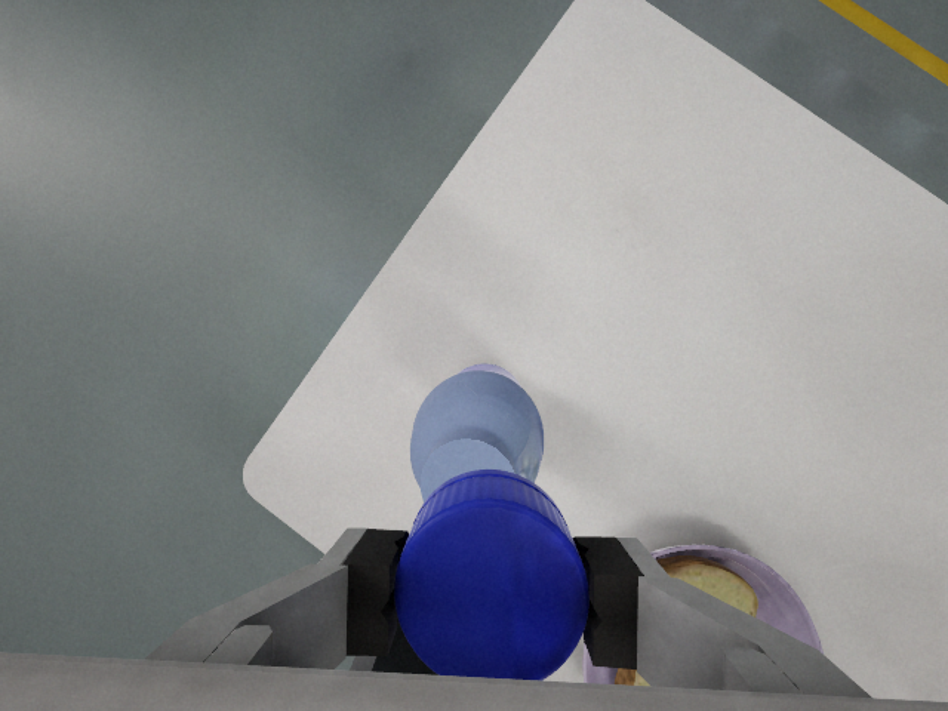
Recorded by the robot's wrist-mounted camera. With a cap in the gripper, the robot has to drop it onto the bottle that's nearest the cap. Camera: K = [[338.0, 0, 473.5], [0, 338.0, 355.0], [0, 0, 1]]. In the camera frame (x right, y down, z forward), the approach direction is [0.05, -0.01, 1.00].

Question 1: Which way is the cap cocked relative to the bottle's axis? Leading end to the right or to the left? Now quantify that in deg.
0°
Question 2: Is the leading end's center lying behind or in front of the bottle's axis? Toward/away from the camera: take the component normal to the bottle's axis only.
Behind
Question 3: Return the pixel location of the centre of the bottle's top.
(468, 487)
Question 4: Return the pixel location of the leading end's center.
(489, 548)
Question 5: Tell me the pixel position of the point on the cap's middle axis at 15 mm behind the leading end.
(489, 588)
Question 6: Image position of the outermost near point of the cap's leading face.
(496, 468)
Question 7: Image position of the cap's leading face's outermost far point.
(482, 628)
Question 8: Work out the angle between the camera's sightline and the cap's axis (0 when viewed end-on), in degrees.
29°
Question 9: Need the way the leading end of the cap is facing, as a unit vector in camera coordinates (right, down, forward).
[0.05, 0.01, 1.00]
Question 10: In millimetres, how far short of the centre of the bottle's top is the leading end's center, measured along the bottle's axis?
32.6 mm
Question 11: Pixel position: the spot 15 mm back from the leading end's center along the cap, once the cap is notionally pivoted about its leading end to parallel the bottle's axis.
(489, 589)
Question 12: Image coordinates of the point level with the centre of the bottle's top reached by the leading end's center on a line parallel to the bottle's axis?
(490, 494)
